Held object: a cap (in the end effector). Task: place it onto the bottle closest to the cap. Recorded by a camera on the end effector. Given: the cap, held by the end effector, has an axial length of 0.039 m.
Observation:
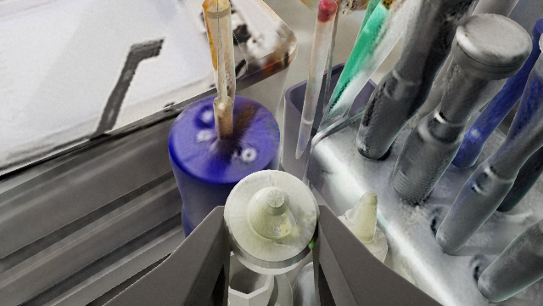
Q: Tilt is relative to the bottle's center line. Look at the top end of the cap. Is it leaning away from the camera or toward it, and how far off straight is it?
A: Toward the camera, 14 degrees
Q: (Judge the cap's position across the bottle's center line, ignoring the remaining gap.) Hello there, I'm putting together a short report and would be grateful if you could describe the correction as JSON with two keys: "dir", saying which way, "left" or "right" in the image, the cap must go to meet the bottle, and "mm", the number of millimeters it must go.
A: {"dir": "left", "mm": 7}
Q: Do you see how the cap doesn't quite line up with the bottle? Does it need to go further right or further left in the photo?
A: It needs to go further left.
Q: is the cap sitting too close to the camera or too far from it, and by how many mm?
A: too close to the camera, 1 mm
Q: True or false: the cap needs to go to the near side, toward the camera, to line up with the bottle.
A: False
